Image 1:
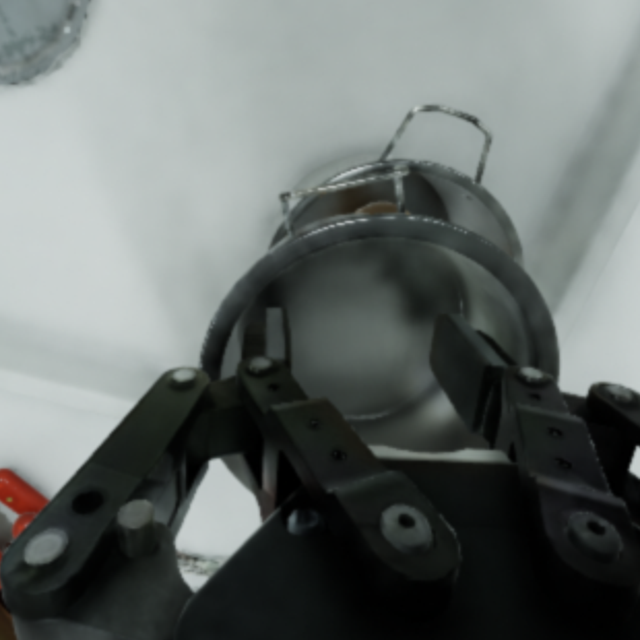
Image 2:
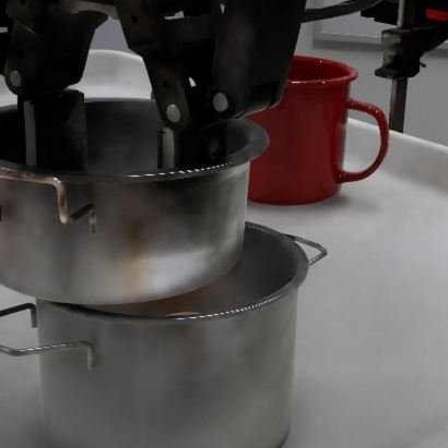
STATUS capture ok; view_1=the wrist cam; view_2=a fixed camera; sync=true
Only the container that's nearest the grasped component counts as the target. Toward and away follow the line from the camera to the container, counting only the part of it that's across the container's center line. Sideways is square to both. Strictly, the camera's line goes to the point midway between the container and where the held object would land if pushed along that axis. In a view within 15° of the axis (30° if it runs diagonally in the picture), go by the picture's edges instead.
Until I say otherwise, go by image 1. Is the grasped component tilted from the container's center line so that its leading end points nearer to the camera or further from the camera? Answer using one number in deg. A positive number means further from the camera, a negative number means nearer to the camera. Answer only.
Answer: 0
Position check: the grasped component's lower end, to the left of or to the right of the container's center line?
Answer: Left
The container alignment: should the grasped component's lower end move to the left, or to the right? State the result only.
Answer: Right
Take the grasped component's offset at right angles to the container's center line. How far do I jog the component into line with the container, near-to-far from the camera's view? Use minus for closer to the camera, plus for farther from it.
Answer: -4.0 mm
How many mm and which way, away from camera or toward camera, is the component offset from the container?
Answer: 4.0 mm away from the camera.
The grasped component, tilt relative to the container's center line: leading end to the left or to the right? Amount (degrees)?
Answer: 0°
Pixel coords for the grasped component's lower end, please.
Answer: [352, 325]
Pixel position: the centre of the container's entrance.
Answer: [391, 293]
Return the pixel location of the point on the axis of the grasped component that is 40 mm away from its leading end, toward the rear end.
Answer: [373, 382]
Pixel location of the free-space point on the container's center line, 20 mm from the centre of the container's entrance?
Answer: [406, 315]
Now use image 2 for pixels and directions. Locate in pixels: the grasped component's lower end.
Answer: [115, 257]
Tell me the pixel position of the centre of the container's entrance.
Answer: [171, 259]
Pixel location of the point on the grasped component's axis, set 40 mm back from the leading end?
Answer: [114, 145]
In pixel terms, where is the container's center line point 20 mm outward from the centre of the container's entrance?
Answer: [171, 205]
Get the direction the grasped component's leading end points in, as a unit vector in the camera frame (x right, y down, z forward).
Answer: [-0.08, 0.95, 0.30]
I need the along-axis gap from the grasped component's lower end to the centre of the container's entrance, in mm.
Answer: 1.6 mm
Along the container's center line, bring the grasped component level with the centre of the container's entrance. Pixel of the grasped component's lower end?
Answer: [116, 261]
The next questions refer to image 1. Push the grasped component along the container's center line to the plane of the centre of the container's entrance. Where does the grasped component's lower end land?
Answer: [351, 323]
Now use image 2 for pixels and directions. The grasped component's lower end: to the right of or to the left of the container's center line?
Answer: Left
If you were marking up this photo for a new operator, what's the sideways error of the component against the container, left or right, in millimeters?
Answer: Left, 18.6 mm
